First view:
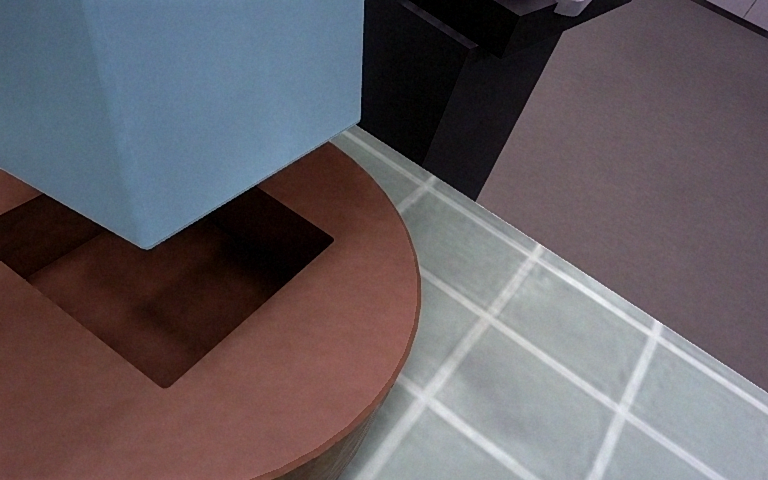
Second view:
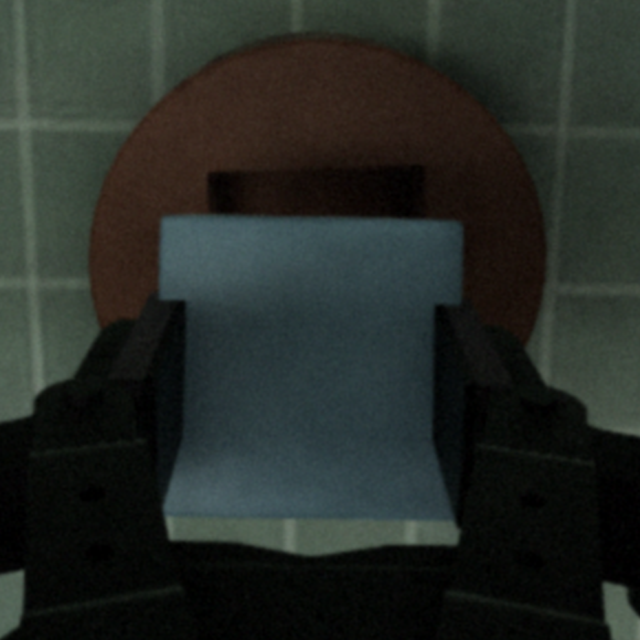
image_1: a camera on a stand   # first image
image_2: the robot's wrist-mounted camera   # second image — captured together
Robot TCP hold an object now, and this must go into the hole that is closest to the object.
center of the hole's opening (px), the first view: [169, 236]
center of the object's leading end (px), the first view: [169, 132]
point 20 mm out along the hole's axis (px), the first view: [172, 168]
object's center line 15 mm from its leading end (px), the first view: [154, 51]
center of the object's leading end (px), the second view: [307, 328]
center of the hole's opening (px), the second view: [318, 270]
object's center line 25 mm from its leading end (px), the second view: [308, 344]
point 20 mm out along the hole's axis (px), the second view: [321, 297]
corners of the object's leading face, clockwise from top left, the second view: [195, 214], [422, 218], [419, 443], [190, 439]
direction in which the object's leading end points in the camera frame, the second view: [-0.01, 0.04, 1.00]
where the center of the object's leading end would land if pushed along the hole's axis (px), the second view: [304, 280]
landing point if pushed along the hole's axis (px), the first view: [164, 251]

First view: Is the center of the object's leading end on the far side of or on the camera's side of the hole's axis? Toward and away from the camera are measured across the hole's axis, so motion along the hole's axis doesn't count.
camera's side

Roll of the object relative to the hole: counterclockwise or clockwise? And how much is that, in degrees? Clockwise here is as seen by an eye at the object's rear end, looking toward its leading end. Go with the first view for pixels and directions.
3° clockwise

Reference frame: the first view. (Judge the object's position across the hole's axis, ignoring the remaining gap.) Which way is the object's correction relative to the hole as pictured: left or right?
Right

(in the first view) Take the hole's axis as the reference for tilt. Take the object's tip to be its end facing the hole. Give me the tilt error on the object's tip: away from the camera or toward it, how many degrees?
Toward the camera, 10°

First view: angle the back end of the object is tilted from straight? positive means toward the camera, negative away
-10°

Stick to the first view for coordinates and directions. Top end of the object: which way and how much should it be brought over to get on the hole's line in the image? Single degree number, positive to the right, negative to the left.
11°

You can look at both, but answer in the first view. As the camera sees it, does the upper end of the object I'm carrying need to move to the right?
Yes
